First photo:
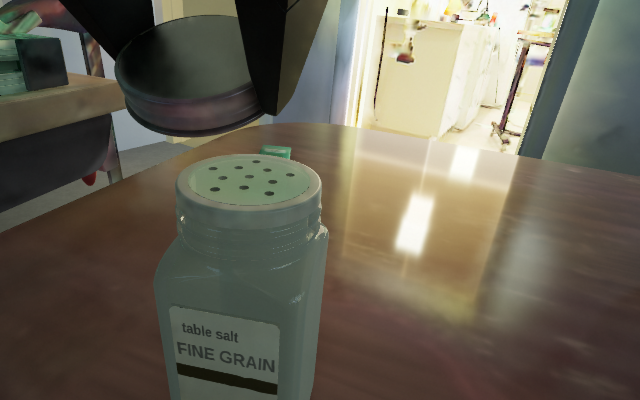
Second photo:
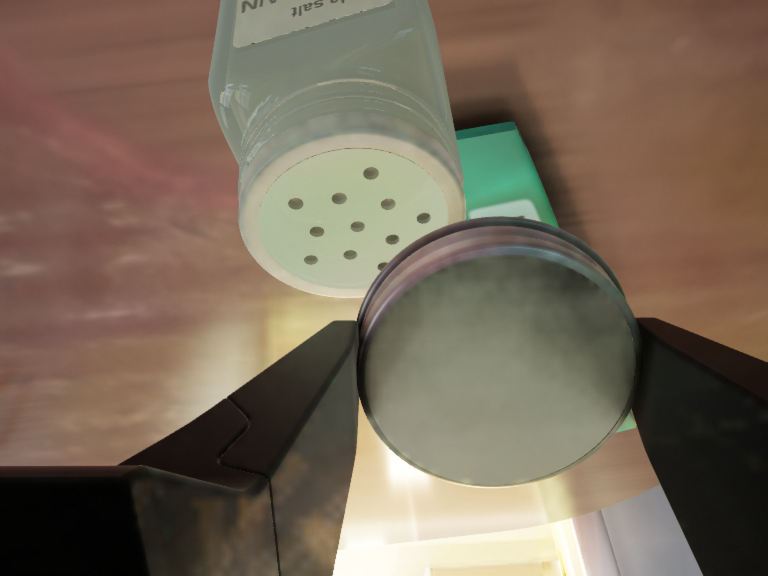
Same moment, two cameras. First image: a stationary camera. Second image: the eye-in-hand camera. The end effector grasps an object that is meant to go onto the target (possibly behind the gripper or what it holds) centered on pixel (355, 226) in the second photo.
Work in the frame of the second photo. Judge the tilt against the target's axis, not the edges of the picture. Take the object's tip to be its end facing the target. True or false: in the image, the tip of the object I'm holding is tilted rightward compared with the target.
True

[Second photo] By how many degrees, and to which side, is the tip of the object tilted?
3° to the right

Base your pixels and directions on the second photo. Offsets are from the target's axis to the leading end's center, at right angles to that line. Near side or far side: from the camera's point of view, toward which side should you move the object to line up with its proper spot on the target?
Near side

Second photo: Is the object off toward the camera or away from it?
away

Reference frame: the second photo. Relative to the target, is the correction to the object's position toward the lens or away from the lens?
Toward the lens

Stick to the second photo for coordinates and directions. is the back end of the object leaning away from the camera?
no

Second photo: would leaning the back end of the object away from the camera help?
yes

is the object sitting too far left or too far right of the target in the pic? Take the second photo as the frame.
too far right
